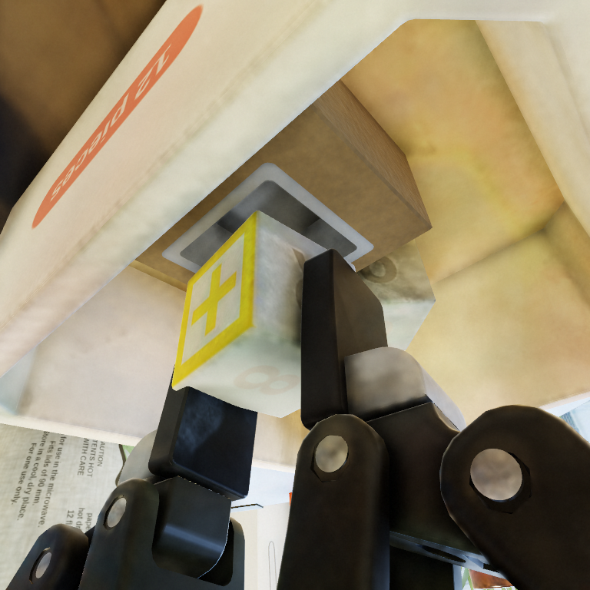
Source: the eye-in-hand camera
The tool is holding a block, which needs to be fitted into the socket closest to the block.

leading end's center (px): [270, 272]
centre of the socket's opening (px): [270, 251]
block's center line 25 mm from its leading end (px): [272, 364]
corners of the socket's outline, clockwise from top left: [176, 253], [268, 177], [359, 248], [270, 302]
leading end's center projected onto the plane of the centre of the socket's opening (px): [270, 264]
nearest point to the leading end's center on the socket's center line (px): [270, 258]

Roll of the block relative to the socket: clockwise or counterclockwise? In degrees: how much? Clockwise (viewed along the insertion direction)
counterclockwise, 7°

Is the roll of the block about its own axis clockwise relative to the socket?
no

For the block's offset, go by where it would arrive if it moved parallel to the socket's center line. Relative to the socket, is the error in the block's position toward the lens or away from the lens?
Away from the lens

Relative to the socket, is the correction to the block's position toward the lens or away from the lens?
Toward the lens

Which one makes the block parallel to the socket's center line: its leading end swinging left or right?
left

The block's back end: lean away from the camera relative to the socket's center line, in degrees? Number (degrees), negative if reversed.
-2

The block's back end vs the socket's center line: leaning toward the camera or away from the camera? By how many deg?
toward, 2°
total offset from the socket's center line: 5.0 mm
